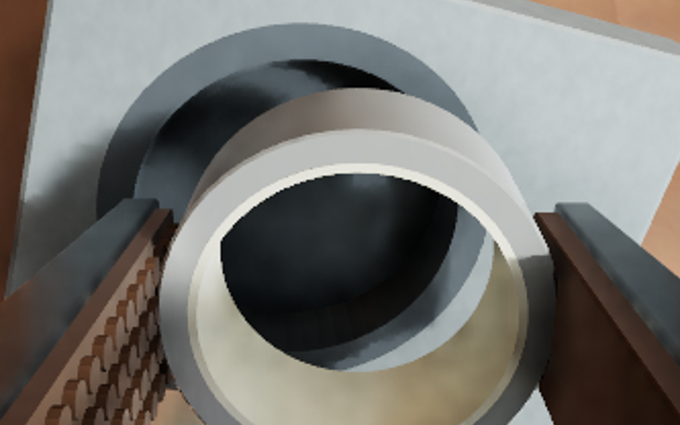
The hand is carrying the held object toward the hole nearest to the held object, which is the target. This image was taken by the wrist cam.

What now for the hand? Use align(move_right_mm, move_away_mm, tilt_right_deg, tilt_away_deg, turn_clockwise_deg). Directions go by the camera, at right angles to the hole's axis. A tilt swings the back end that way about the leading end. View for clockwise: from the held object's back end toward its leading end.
align(-6.6, -1.7, 6, 5, 0)
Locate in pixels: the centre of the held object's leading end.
(356, 254)
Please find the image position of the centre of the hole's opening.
(299, 216)
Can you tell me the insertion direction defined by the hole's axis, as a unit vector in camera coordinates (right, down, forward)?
[-0.13, -0.40, 0.91]
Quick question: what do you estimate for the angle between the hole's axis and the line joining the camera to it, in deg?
27°
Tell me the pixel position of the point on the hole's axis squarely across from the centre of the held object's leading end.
(305, 254)
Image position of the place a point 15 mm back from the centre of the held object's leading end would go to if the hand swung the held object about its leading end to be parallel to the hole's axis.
(373, 316)
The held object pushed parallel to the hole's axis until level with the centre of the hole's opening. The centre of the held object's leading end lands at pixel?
(346, 217)
